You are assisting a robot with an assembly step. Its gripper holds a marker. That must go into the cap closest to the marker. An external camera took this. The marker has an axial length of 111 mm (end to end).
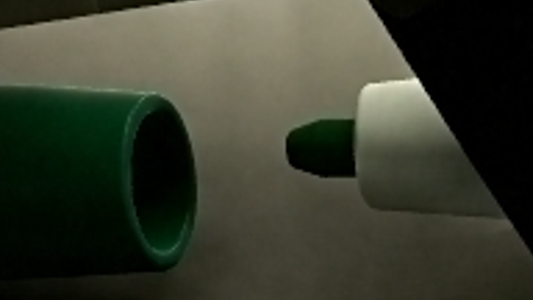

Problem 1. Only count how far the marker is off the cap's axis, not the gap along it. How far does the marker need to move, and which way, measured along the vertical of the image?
3 mm toward the bottom
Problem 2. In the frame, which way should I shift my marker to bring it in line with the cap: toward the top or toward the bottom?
bottom
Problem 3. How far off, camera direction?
2 mm too far from the camera.
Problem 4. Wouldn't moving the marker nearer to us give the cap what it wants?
Yes
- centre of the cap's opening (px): (163, 181)
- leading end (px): (289, 148)
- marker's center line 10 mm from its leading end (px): (400, 146)
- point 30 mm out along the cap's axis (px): (499, 178)
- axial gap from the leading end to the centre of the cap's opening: 11 mm
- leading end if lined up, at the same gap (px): (284, 180)
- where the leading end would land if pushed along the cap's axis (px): (170, 150)
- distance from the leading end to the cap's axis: 3 mm
